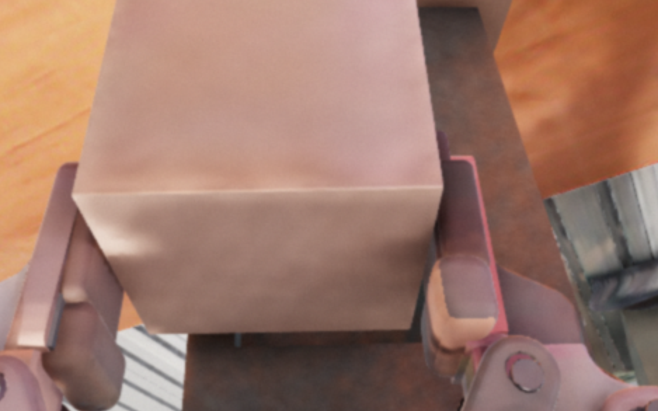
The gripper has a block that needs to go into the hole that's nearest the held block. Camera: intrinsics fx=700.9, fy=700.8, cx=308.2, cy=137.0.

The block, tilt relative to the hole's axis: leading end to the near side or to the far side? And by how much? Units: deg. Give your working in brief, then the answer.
If it were straight, the block would be seen about 36° from end-on
It's seen about 30° from end-on
Its tail end leans 36 - 30 = 6° to the near side, so its leading end points to the far side
Answer: far side, 6°
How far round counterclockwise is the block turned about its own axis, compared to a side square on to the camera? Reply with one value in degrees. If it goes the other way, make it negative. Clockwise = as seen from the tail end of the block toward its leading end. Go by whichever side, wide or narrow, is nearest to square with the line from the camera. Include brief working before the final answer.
Across its leading end, its midline runs from [163, 221] to [399, 216]
Square to the camera, that would run from [162, 232] to [397, 204]
So it's rolled about 7° clockwise
Answer: -7
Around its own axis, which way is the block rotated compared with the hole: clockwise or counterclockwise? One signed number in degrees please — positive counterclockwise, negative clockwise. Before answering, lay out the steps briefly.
Across its leading end, its midline runs from [163, 221] to [399, 216]
Matched to the hole, that would run from [163, 224] to [398, 212]
So it's rolled about 2° clockwise
Answer: -2
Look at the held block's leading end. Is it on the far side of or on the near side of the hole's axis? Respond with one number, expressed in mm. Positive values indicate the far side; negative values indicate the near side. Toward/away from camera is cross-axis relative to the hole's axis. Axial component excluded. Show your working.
Leading end at [280, 218], hole at [353, 235]
Gap along the axis ≈ 10.9 mm
Pushed straight in, it lands at [280, 243]
Its miss has a component of 14.5 px to the near side
Scale that way ≈ 3.19 px/mm
Offset = 14.5 / 3.19 = 4.5 mm
Answer: -4.5
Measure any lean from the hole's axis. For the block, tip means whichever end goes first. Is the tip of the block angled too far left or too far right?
Too far right
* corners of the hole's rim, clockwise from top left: [240, 149], [447, 148], [492, 341], [234, 346]
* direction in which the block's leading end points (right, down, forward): [0.03, 0.60, 0.80]
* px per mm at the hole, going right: 3.8
